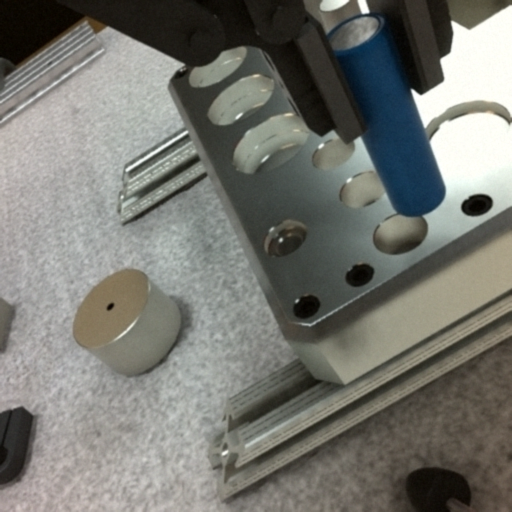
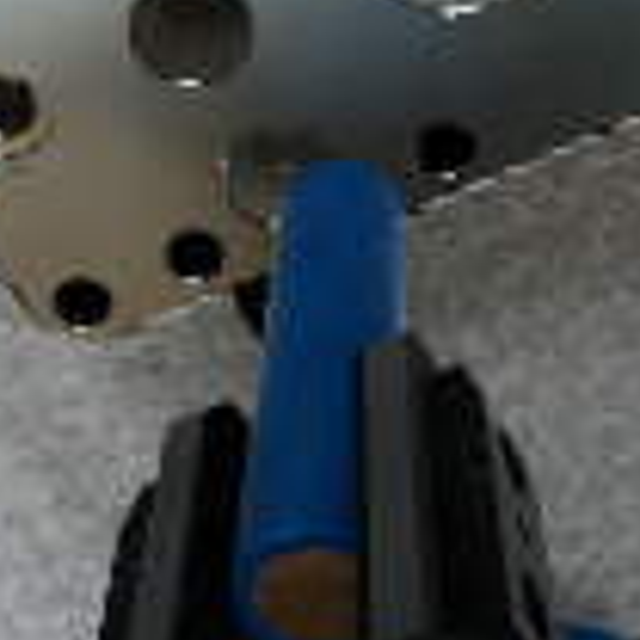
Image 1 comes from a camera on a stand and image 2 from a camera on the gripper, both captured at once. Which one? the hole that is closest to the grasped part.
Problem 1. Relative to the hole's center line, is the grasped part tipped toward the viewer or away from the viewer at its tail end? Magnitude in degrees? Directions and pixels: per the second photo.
0°
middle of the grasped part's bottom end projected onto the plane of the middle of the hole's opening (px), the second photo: (342, 161)
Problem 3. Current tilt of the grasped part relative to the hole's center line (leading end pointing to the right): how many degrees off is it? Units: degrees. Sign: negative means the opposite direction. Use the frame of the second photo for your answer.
1
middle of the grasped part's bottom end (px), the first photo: (418, 197)
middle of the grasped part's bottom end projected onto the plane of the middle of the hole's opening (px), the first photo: (427, 220)
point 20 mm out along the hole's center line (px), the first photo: (382, 193)
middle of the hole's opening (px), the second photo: (281, 177)
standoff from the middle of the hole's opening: 12 mm
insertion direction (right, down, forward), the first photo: [0.44, 0.61, 0.66]
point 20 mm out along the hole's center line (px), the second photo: (272, 261)
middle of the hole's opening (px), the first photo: (400, 233)
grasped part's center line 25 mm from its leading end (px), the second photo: (333, 327)
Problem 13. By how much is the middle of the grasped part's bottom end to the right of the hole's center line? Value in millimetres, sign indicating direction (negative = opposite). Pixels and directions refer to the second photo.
9
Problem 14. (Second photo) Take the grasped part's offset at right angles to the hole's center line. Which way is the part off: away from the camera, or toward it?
toward
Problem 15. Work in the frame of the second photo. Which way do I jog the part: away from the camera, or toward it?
away
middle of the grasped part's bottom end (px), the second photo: (340, 207)
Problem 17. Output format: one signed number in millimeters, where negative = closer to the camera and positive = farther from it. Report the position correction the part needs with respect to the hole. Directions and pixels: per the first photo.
-1
